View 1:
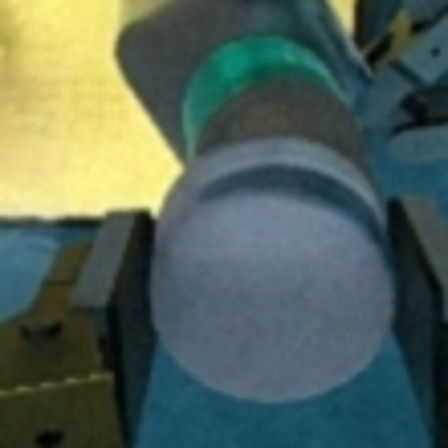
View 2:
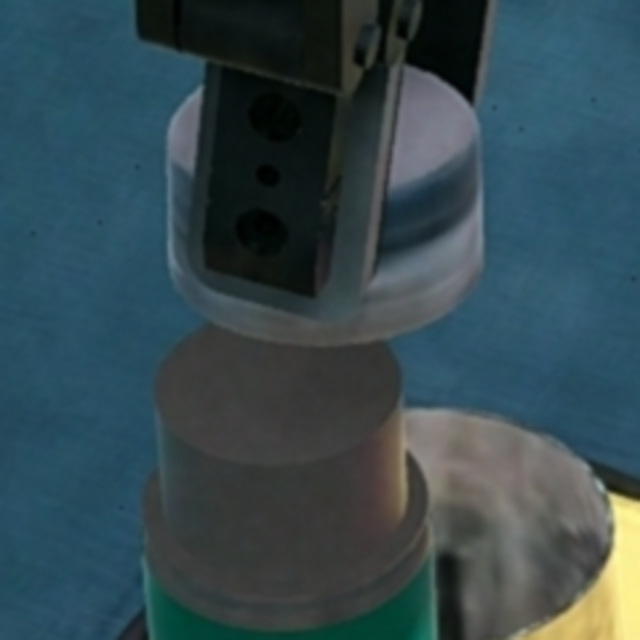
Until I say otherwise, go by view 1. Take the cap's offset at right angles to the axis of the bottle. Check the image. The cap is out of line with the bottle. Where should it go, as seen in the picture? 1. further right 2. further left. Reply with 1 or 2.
1
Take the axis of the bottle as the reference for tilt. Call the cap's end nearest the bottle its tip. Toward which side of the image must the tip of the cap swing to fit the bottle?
Left
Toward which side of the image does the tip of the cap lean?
Right
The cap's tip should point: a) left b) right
a
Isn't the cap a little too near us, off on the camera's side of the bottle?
Yes
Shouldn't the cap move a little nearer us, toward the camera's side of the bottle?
No
